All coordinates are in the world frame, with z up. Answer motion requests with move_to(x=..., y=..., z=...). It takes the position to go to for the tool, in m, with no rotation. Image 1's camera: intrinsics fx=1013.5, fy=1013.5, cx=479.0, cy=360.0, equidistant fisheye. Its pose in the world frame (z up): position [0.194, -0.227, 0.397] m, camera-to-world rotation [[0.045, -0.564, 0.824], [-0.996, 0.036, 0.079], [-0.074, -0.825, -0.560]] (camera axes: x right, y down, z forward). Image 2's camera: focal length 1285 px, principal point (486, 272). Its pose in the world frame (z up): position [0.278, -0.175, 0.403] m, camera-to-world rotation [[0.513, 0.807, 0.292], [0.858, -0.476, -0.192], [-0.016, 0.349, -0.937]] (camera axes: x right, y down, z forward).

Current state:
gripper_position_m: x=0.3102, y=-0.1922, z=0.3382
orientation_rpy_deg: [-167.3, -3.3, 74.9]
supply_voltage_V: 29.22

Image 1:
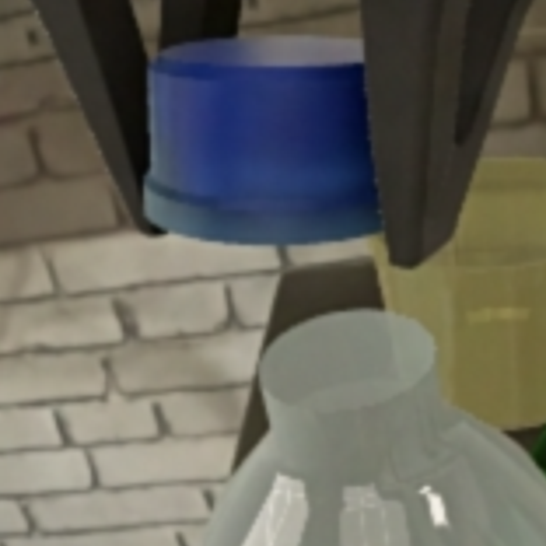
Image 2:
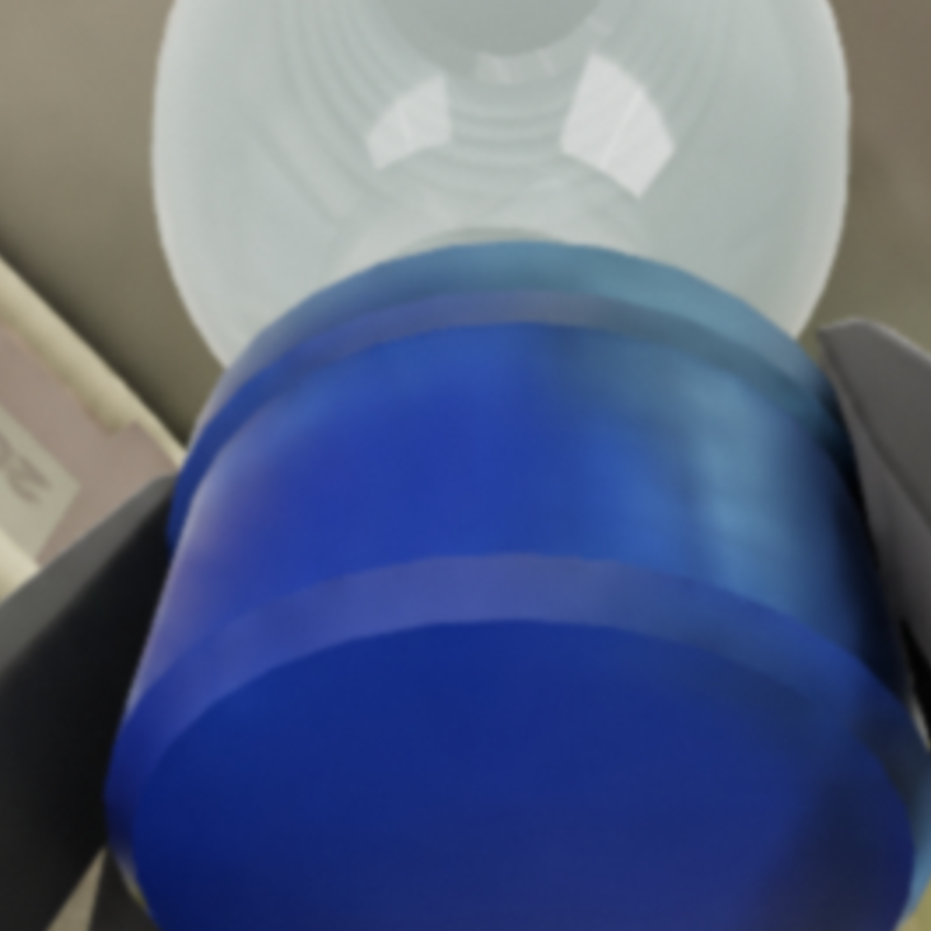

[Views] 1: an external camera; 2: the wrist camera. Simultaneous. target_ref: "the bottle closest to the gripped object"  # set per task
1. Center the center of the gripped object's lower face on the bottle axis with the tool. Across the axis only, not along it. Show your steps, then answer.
Now at x=0.3102, y=-0.1922, z=0.3382
Move by x=0.0034, y=-0.0042, z=0.0000
x: 0.3102 + 0.0034 = 0.3136
y: -0.1922 - 0.0042 = -0.1964
z: 0.3382 + 0.0000 = 0.3382
Final answer: move_to(x=0.3136, y=-0.1964, z=0.3382)
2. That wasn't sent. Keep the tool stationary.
move_to(x=0.3102, y=-0.1922, z=0.3382)
